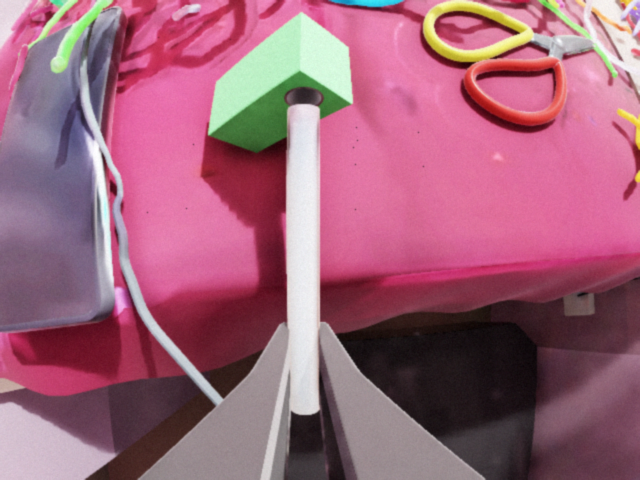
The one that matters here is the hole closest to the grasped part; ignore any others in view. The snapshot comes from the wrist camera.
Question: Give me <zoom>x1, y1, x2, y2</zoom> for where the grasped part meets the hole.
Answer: <zoom>230, 60, 390, 220</zoom>
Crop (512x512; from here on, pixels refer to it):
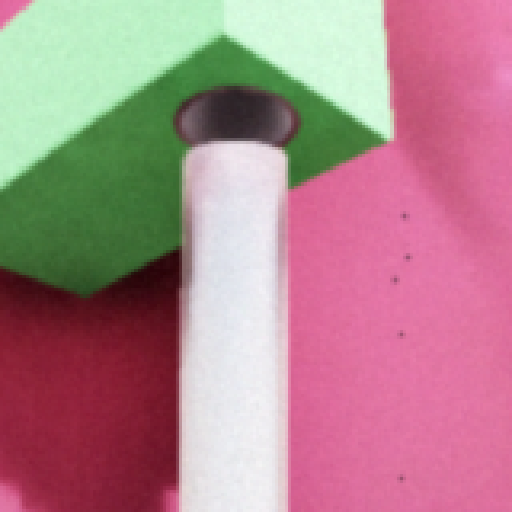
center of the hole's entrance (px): (236, 123)
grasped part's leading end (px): (235, 158)
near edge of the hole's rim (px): (237, 90)
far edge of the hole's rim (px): (236, 154)
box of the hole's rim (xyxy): [182, 91, 291, 153]
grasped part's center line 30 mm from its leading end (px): (233, 462)
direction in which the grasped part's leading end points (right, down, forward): [0.00, -1.00, -0.04]
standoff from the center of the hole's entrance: 3.1 mm
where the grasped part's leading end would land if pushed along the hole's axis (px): (235, 133)
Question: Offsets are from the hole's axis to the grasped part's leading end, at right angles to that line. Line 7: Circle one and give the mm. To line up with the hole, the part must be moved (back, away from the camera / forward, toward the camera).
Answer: Forward, toward the camera, 1.7 mm
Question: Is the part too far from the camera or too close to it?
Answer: Too far from the camera, by 1.7 mm.
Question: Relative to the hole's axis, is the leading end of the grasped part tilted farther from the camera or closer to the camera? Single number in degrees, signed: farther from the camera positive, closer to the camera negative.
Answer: -14.1
